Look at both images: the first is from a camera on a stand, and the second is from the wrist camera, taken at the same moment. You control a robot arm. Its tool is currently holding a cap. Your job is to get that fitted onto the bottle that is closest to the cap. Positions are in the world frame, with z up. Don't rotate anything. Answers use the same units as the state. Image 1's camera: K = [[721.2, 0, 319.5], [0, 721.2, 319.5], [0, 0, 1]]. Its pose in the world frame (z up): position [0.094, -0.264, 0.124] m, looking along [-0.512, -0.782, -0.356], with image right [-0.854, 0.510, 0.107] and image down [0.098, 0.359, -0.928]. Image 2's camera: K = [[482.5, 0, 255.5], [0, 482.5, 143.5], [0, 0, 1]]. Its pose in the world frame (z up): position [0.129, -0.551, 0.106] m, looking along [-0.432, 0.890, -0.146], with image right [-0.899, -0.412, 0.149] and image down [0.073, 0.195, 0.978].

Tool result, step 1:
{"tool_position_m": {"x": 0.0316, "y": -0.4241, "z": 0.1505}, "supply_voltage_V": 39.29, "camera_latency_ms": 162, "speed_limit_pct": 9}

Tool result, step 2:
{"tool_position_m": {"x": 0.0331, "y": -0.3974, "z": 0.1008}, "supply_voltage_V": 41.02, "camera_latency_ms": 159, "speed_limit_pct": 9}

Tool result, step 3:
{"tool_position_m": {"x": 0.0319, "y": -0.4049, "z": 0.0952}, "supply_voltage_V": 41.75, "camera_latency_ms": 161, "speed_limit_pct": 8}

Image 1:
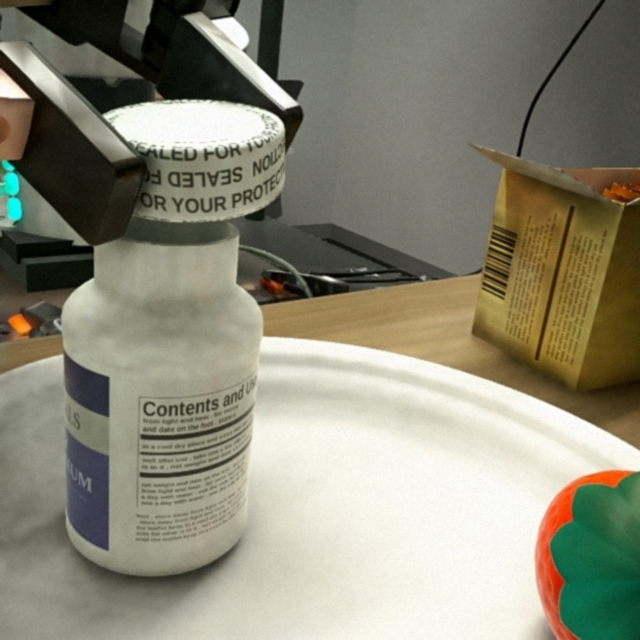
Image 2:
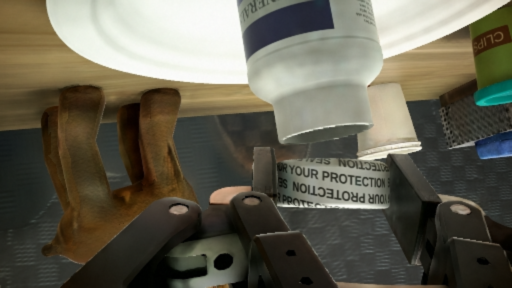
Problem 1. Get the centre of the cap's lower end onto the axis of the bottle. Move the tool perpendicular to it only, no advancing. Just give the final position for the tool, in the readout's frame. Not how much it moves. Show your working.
Now at {"x": 0.0319, "y": -0.4049, "z": 0.0952}
Move by {"x": 0.0035, "y": -0.0054, "z": 0.0000}
x: 0.0319 + 0.0035 = 0.0354
y: -0.4049 - 0.0054 = -0.4103
z: 0.0952 + 0.0000 = 0.0952
Answer: {"x": 0.0354, "y": -0.4103, "z": 0.0952}
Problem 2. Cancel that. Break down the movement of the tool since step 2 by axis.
{"x": -0.0012, "y": -0.0075, "z": -0.0056}
